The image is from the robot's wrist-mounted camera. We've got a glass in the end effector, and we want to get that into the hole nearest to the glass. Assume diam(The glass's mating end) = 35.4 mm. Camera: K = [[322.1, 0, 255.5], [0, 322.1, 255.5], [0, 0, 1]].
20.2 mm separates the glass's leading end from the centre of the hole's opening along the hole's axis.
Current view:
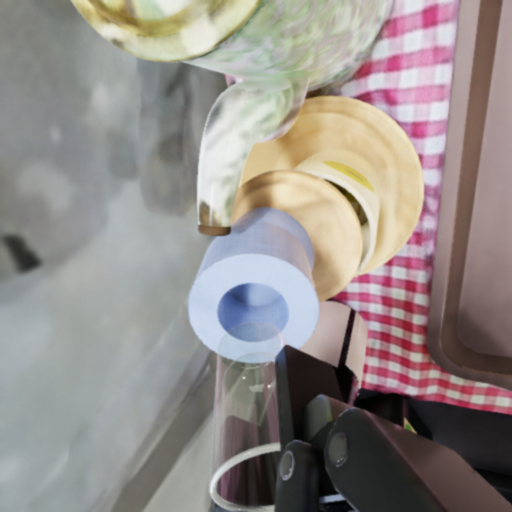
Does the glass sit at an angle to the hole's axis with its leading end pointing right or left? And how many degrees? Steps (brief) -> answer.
Leading end at [251, 345]
50 mm back along its center line: [271, 462]
If it were straight, that would be at [244, 455]
The difference has a component of 27.4 px right
At about 3.19 px/mm, that's 27.4 / 3.19 = 8.6 mm
Its tail end leans asin(8.6 / 50) = 10° that way, so its leading end points left
Answer: Left, 10 degrees
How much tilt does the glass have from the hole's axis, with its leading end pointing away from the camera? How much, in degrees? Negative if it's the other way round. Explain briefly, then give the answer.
If it were straight, the glass would be seen about 41° from end-on
It's seen about 47° from end-on
Its tail end leans 47 - 41 = 6° away from the camera, so its leading end points toward the camera
Answer: -6
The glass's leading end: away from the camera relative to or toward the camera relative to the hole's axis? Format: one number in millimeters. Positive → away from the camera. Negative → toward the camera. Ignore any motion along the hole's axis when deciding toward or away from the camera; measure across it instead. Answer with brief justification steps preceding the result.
Leading end at [251, 345], hole at [253, 313]
Gap along the axis ≈ 20.2 mm
Pushed straight in, it lands at [253, 318]
Its miss has a component of 4.3 px away from the camera
Scale that way ≈ 1.63 px/mm
Offset = 4.3 / 1.63 = 2.6 mm
Answer: 2.6
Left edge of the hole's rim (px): [217, 311]
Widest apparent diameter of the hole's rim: 72 px
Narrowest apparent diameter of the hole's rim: 59 px
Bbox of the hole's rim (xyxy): [217, 283, 288, 342]
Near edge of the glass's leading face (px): [253, 320]
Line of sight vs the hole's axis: 36 degrees
